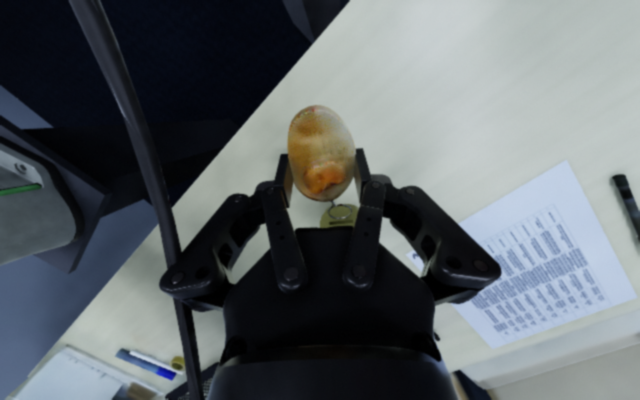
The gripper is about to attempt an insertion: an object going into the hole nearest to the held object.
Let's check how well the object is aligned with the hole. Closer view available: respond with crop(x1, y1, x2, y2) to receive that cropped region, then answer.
crop(300, 150, 400, 250)
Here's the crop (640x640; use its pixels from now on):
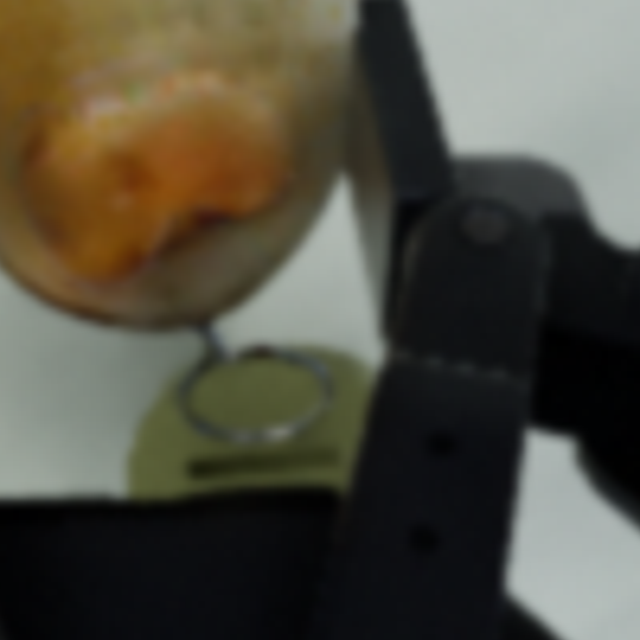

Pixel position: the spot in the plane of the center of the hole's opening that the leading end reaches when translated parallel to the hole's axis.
(266, 474)

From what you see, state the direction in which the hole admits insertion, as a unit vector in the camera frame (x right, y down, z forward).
[0.17, 0.61, 0.77]

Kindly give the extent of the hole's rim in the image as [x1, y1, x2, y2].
[185, 446, 344, 480]

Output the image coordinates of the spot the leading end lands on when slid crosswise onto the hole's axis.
(258, 428)

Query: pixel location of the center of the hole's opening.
(264, 463)

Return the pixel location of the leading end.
(261, 439)

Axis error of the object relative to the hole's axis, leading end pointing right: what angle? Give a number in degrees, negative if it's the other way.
-1.0

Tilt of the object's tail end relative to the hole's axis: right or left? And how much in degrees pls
1.0° right

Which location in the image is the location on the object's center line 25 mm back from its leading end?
(249, 352)

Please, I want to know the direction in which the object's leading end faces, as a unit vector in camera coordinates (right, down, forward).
[0.15, 0.62, 0.77]
